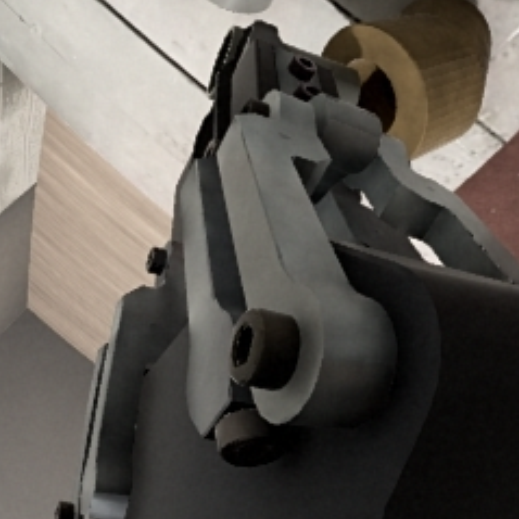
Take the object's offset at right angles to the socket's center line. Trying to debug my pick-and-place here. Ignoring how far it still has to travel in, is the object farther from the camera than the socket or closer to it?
Farther
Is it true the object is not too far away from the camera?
No
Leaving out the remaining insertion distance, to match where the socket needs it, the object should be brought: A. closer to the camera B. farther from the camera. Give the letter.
A
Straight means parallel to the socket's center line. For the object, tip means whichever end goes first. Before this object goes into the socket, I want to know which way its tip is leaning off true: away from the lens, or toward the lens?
Toward the lens
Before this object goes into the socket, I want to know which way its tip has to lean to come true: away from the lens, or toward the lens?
Away from the lens
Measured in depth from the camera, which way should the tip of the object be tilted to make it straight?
Away from the camera
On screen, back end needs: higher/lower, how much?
Lower, 33°
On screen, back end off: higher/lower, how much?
Higher, 33°
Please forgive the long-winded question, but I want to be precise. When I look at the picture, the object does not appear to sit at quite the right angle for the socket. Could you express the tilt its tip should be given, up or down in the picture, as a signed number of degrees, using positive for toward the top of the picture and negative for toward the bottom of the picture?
+33°
